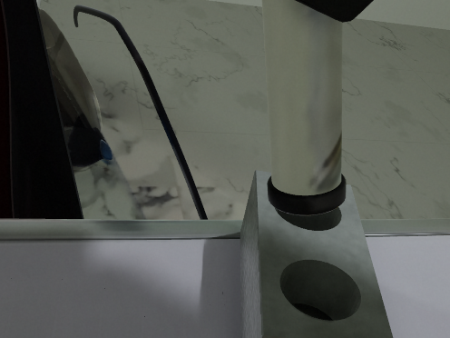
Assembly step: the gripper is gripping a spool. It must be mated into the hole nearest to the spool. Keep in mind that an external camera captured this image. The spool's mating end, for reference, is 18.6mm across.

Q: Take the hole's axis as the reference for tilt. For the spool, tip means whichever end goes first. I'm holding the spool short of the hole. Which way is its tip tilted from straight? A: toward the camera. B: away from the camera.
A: A
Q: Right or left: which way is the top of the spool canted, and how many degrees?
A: Left, 16 degrees
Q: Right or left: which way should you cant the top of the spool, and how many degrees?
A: Right, 16 degrees
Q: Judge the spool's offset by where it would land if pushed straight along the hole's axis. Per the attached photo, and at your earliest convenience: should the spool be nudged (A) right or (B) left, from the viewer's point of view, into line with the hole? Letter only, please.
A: A
